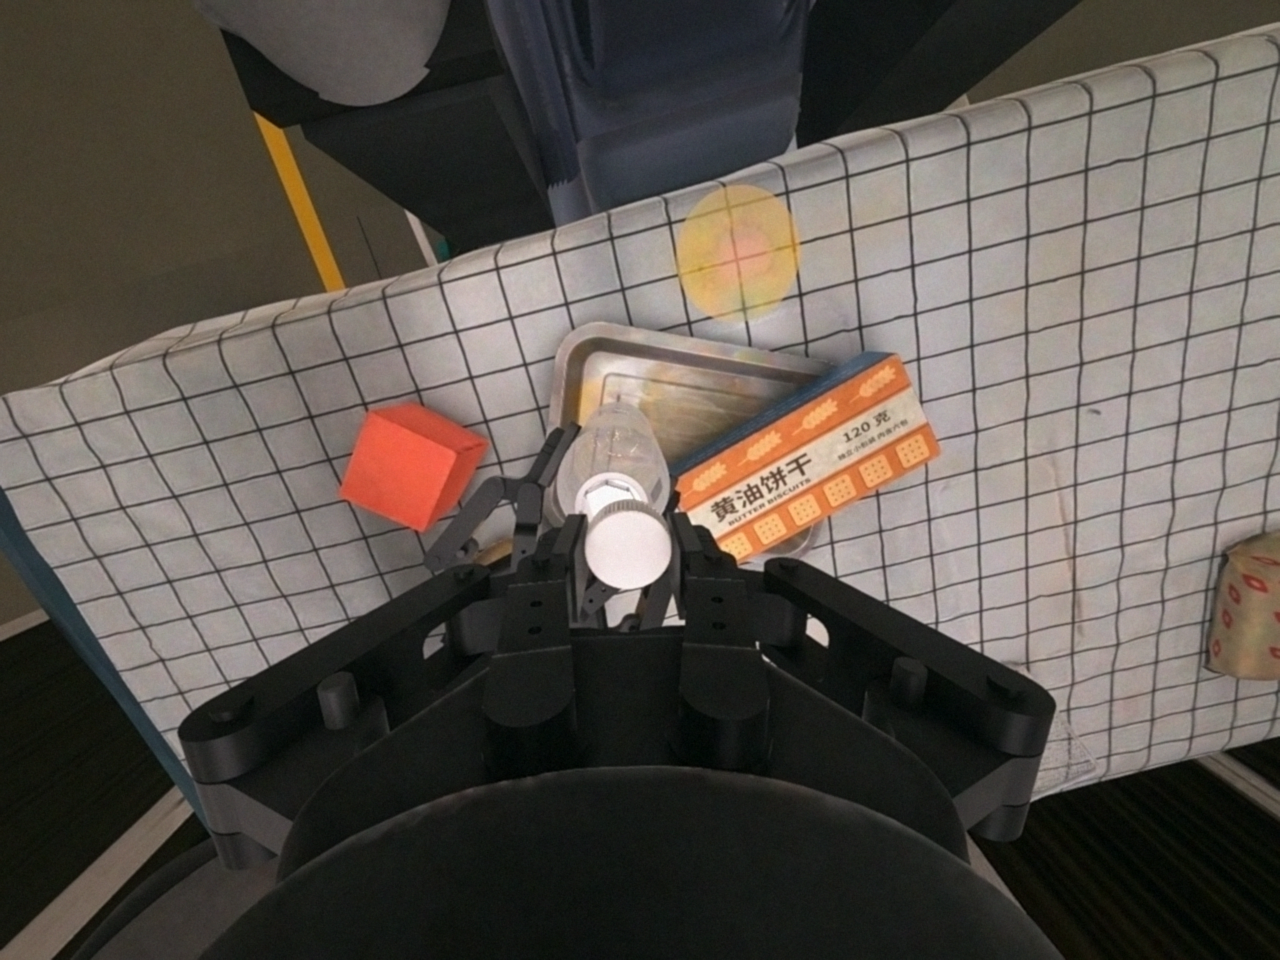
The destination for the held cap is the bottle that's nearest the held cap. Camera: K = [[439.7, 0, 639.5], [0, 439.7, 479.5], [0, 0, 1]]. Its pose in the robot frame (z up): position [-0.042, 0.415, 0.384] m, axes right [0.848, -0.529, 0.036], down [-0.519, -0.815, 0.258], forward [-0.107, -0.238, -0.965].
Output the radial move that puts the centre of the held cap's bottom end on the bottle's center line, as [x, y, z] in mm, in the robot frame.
[-4.6, 6.6, 0.0]
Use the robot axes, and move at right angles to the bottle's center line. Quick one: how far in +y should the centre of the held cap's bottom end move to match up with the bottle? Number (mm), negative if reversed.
6.6
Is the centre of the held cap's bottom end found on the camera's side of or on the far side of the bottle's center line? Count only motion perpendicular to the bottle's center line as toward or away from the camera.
Far side
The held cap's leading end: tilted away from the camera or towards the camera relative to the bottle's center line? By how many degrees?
0°
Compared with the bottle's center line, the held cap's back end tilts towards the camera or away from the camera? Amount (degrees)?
0°
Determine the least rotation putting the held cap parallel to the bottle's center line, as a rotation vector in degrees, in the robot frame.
[0, 0, 0]
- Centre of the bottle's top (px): (608, 516)
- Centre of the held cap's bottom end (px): (628, 537)
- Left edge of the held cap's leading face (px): (587, 535)
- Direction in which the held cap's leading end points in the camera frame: [-0.03, -0.26, 0.96]
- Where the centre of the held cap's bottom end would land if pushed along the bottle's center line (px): (627, 523)
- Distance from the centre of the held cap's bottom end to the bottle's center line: 8.0 mm
